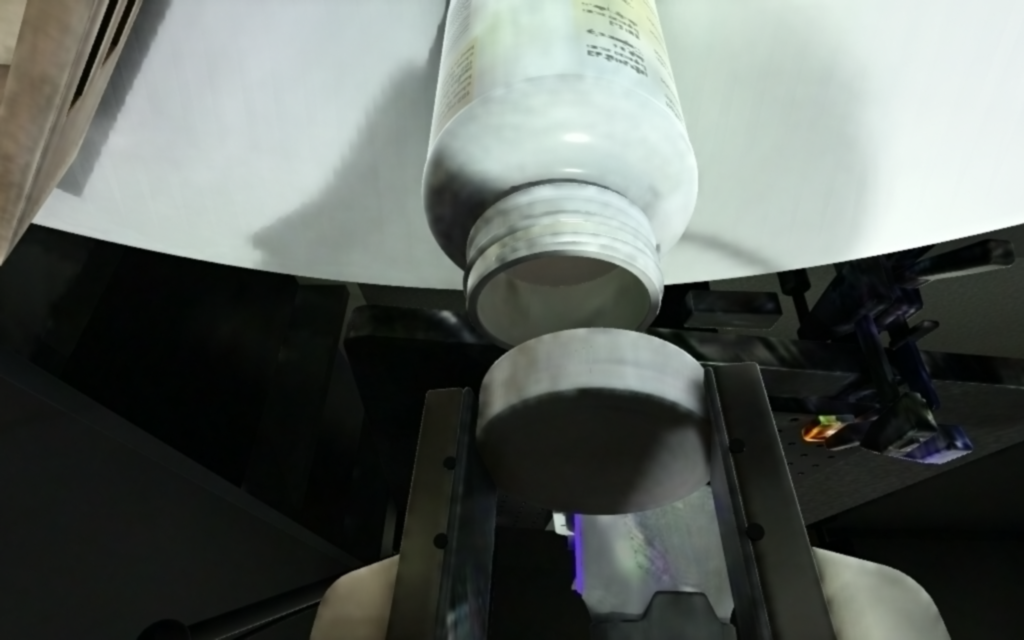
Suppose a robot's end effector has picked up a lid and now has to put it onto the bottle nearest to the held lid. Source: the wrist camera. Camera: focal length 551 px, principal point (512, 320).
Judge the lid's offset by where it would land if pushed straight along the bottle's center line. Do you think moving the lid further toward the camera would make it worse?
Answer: No
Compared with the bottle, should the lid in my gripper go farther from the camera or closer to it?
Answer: It should go closer to the camera.
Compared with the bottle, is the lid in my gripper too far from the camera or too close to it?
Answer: It's too far from the camera.
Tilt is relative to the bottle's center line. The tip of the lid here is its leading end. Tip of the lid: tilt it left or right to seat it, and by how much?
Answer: Left by 2°
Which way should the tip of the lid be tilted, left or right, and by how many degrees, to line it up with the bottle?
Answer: Left, 2 degrees
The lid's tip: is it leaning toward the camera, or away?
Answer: away
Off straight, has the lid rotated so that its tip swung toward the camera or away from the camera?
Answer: Away from the camera
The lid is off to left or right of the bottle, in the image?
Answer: Right
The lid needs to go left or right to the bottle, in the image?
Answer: Left
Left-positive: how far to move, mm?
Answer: 4.4 mm
